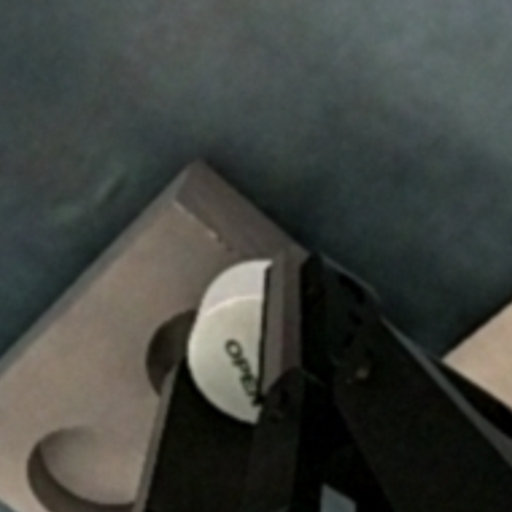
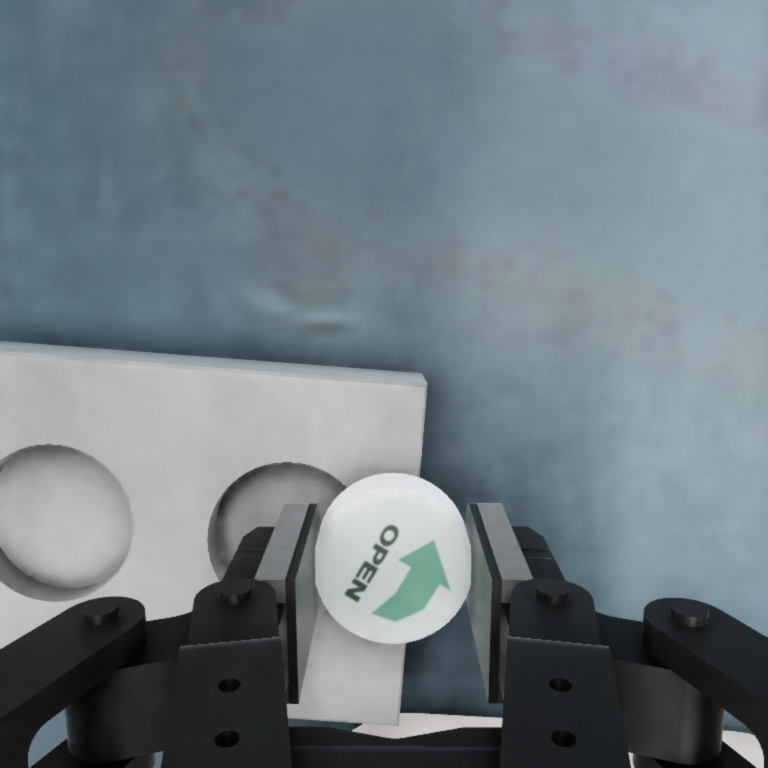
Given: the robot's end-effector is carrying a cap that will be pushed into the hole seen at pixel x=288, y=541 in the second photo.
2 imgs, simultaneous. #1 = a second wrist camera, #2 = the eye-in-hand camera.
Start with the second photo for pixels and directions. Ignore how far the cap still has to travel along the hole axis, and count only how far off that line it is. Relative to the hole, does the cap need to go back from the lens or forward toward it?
Back from the lens, 4 mm.

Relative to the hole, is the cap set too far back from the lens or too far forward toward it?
Too far forward toward the lens, 4 mm.

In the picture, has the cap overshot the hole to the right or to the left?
It has overshot to the right.

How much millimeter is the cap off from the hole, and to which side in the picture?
23 mm to the right
